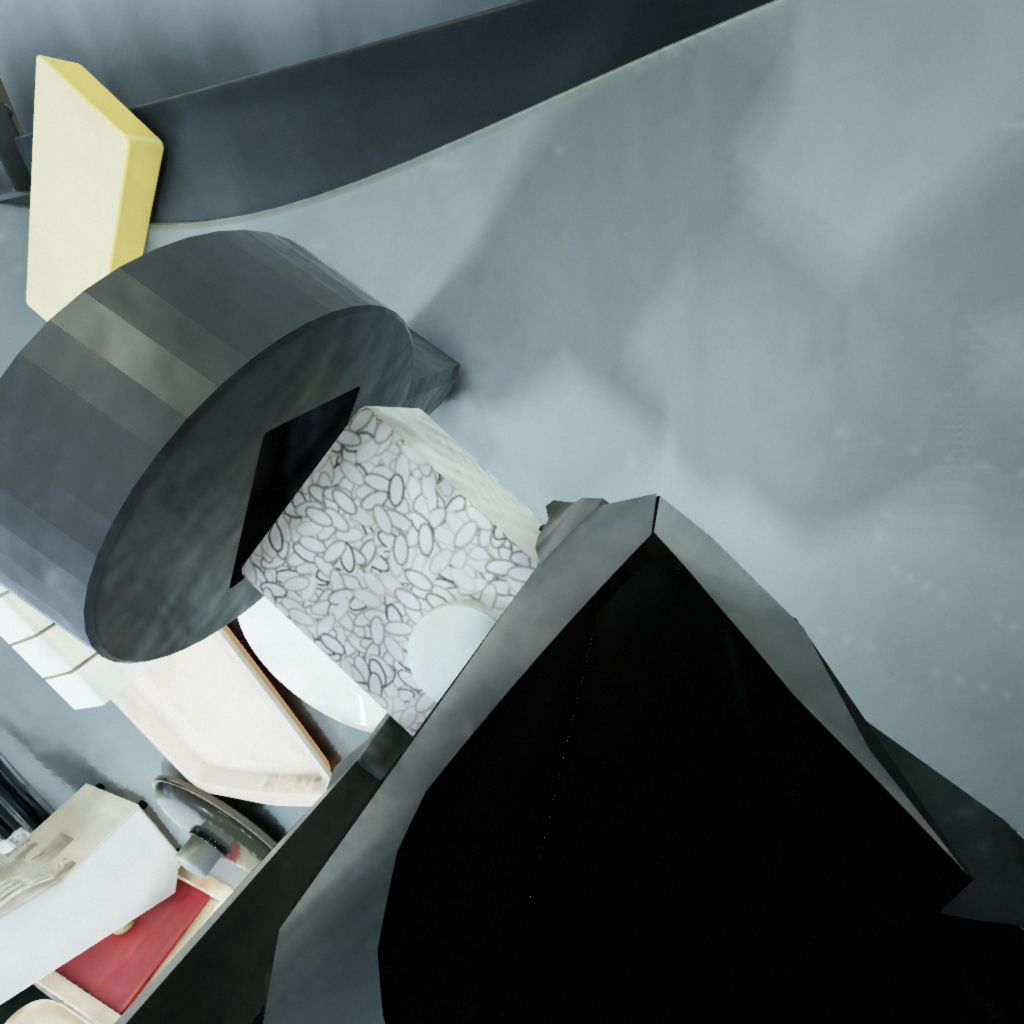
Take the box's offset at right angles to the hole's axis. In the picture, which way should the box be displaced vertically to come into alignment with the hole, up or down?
Down
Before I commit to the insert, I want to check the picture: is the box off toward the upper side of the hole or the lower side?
It's off toward the upper side in the picture.
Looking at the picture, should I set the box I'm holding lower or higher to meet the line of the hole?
lower
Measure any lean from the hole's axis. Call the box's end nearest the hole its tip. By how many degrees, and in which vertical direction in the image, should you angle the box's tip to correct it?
7.6° down
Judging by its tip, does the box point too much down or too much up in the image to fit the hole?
up
